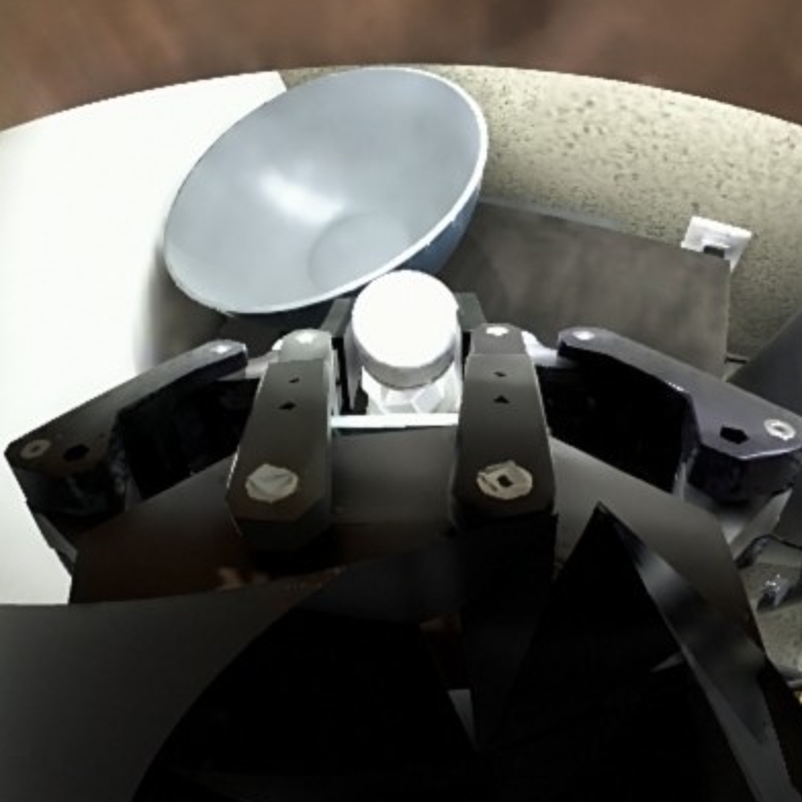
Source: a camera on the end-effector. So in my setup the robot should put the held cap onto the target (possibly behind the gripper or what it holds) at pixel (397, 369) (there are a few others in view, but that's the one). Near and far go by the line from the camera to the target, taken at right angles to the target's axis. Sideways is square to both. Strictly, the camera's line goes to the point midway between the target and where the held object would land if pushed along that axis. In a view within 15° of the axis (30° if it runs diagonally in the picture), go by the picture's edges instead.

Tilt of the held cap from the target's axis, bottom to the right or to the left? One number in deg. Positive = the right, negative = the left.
-6
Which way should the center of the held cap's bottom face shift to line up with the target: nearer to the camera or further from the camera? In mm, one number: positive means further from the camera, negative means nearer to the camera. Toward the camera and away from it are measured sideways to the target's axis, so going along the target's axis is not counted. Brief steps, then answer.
Bottom at (407, 343), target at (397, 369)
Gap along the axis ≈ 8.4 mm
Pushed straight on, it lands at (413, 354)
Its miss has a component of 4.6 px further from the camera
Scale that way ≈ 2.65 px/mm
Offset = 4.6 / 2.65 = 1.7 mm
Answer: -1.7
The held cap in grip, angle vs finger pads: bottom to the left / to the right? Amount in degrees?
0 degrees
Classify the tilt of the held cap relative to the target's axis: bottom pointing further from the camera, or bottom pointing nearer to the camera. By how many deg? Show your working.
Bottom at (407, 343)
20 mm back along its center line: (404, 321)
If it were straight, that would be at (390, 312)
The difference has a component of 14.0 px nearer to the camera
At about 2.99 px/mm, that's 14.0 / 2.99 = 4.7 mm
Its back end leans asin(4.7 / 20) = 14° that way, so its bottom points further from the camera
Answer: 14 degrees further
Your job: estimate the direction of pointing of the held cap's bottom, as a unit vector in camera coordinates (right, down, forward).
[0.01, 0.36, 0.93]
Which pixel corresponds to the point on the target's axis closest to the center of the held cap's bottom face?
(390, 359)
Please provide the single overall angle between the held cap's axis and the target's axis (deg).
15
